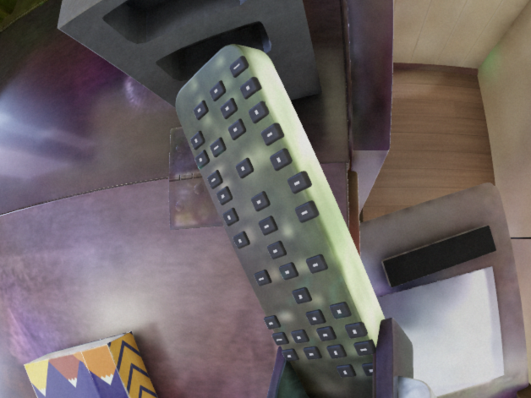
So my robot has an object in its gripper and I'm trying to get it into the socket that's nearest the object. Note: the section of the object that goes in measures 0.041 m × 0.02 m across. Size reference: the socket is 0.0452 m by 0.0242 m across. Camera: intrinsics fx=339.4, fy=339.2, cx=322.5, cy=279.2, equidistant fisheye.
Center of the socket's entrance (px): [215, 53]
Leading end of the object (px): [215, 70]
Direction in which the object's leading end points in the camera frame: [-0.40, -0.90, -0.18]
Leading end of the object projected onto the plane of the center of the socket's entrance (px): [212, 51]
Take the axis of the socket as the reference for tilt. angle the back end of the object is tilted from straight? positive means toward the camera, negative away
-3°
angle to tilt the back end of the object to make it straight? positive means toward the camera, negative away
+3°
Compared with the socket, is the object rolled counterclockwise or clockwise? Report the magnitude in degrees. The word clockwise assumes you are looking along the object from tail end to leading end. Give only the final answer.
28° counterclockwise
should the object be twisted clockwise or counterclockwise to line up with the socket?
clockwise
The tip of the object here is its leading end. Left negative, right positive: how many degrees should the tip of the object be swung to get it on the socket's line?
12°
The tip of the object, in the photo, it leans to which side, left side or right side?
left
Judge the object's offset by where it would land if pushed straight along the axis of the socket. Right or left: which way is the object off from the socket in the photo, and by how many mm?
Left, 0.8 mm
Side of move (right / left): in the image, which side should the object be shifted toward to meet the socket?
Right
